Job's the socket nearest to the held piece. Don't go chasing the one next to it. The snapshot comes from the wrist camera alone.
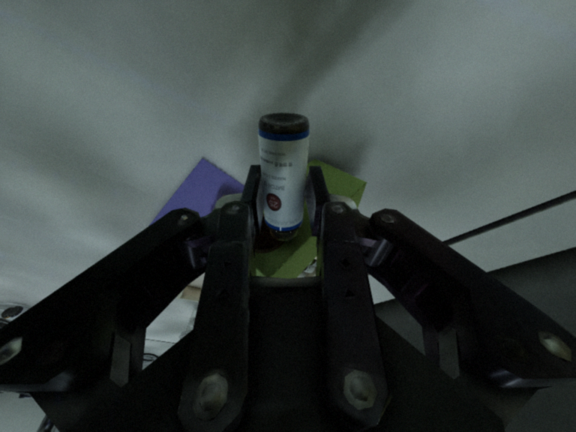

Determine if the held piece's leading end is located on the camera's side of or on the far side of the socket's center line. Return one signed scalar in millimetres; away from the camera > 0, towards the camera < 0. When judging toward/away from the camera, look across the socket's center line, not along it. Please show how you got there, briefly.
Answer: Leading end at (283, 231), socket at (263, 232)
Gap along the axis ≈ 4.7 mm
Pushed straight in, it lands at (283, 235)
Its miss has a component of 5.2 px towards the camera
Scale that way ≈ 1.15 px/mm
Offset = 5.2 / 1.15 = 4.5 mm
Answer: -4.5
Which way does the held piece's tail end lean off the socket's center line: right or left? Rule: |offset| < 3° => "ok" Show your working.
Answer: Leading end at (283, 231)
50 mm back along its center line: (283, 159)
If it were straight, that would be at (281, 167)
The difference has a component of 3.4 px right
At about 1.99 px/mm, that's 3.4 / 1.99 = 1.7 mm
Its tail end leans asin(1.7 / 50) = 2° that way, so its leading end points left
Answer: ok
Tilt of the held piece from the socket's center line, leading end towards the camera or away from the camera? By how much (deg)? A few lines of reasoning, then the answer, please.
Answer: If it were straight, the held piece would be seen about 38° from end-on
It's seen about 47° from end-on
Its tail end leans 47 - 38 = 9° away from the camera, so its leading end points towards the camera
Answer: 9° towards
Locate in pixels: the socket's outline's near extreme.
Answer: (264, 249)
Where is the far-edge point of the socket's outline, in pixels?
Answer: (262, 216)
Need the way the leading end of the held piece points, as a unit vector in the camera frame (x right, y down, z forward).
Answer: [-0.01, 0.78, 0.63]
